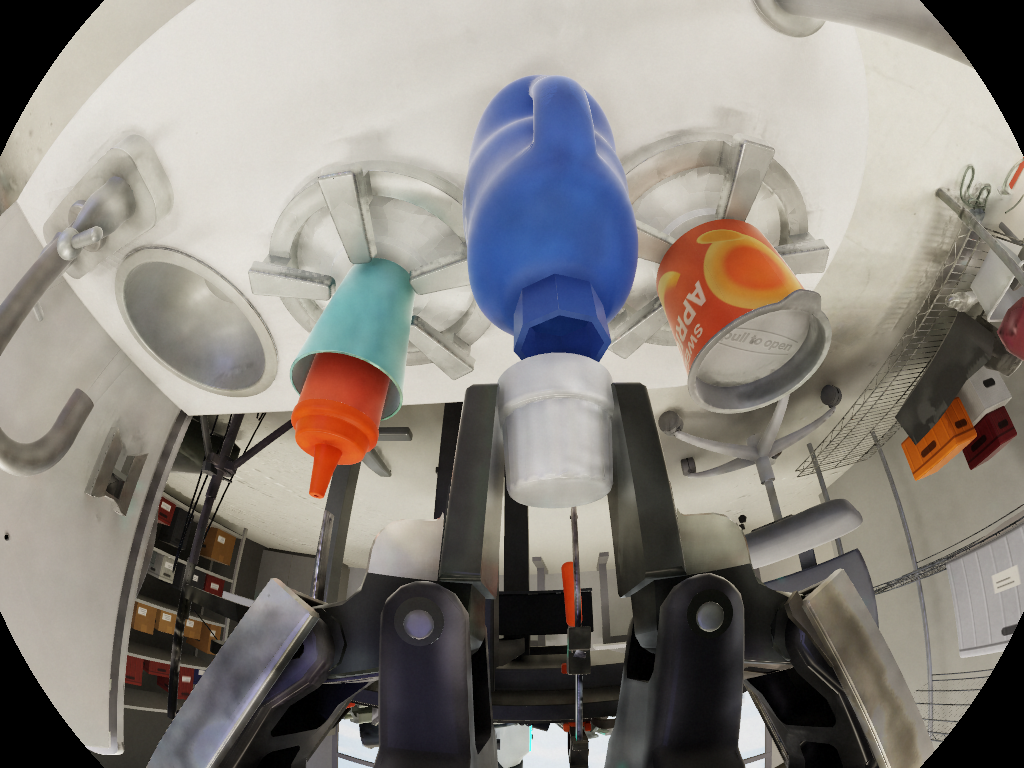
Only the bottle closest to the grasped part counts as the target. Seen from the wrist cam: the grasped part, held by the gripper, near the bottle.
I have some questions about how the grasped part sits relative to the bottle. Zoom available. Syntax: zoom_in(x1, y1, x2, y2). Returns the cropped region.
zoom_in(410, 250, 690, 530)
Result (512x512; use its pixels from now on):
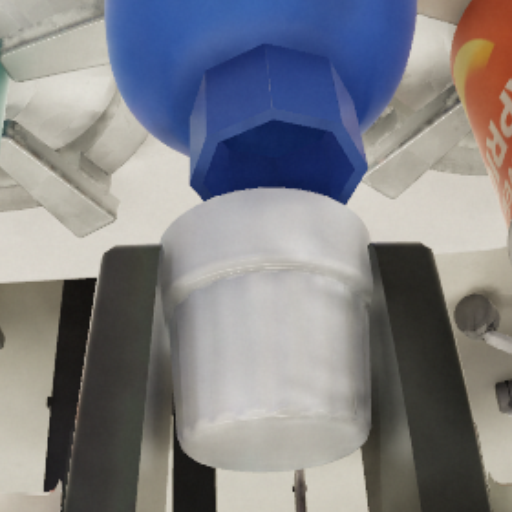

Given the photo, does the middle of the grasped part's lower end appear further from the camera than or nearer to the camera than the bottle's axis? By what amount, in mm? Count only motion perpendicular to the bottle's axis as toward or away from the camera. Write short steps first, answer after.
Leading end at [264, 252], bottle at [279, 177]
Gap along the axis ≈ 3.6 mm
Pushed straight on, it lands at [262, 228]
Its miss has a component of 49.5 px further from the camera
Scale that way ≈ 5.73 px/mm
Offset = 49.5 / 5.73 = 8.6 mm
Answer: further, 8.6 mm

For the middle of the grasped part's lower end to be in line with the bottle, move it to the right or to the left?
right

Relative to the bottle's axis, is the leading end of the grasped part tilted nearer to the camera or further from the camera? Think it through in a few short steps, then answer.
Leading end at [264, 252]
20 mm back along its center line: [272, 415]
If it were straight, that would be at [275, 412]
The difference has a component of 3.3 px further from the camera
At about 3.95 px/mm, that's 3.3 / 3.95 = 0.8 mm
Its rear end leans asin(0.8 / 20) = 2° that way, so its leading end points nearer to the camera
Answer: nearer
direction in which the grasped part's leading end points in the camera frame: [0.01, -0.82, 0.57]
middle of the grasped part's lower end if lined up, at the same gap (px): [282, 201]
